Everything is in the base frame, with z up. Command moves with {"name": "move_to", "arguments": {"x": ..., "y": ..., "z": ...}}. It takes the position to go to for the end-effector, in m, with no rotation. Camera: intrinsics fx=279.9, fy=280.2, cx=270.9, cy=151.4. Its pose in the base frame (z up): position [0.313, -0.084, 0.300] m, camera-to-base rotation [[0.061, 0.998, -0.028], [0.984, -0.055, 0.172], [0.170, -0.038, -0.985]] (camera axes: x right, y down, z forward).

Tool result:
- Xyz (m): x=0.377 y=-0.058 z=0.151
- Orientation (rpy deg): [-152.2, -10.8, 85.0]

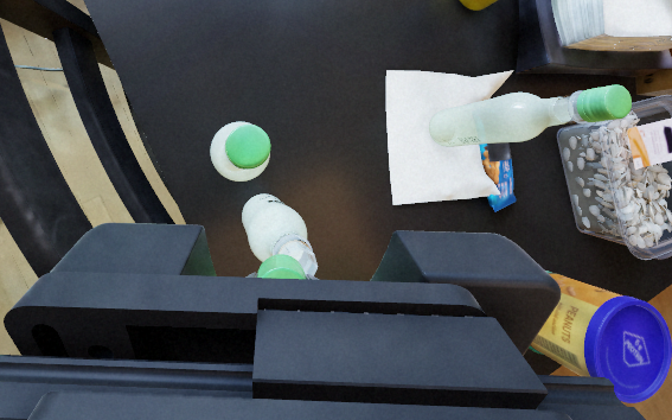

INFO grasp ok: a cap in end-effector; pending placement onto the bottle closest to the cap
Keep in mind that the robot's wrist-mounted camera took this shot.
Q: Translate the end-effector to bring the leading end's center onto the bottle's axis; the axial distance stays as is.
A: {"name": "move_to", "arguments": {"x": 0.375, "y": -0.045, "z": 0.151}}
